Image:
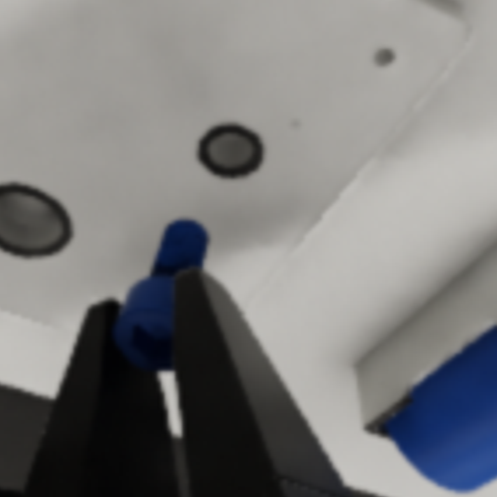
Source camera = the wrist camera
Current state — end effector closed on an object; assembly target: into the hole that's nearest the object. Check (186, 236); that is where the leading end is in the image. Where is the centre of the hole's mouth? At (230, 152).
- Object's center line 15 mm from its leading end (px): (172, 285)
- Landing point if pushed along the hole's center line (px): (191, 179)
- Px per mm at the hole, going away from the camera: 4.2

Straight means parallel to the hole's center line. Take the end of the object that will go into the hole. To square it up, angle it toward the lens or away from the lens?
Toward the lens

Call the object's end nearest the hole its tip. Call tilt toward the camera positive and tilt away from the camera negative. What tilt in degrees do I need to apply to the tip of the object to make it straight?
+10.3°
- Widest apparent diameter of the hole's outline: 46 px
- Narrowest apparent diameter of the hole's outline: 37 px

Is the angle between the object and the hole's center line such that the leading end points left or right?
Right

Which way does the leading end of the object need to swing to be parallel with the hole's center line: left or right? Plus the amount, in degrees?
Left, 5.8°

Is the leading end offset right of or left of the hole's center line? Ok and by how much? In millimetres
Left, 7.2 mm

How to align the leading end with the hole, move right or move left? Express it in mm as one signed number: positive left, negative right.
-7.2
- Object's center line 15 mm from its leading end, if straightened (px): (180, 298)

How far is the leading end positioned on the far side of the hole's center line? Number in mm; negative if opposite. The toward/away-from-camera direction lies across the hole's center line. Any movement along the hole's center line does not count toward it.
7.4
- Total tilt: 11.8°
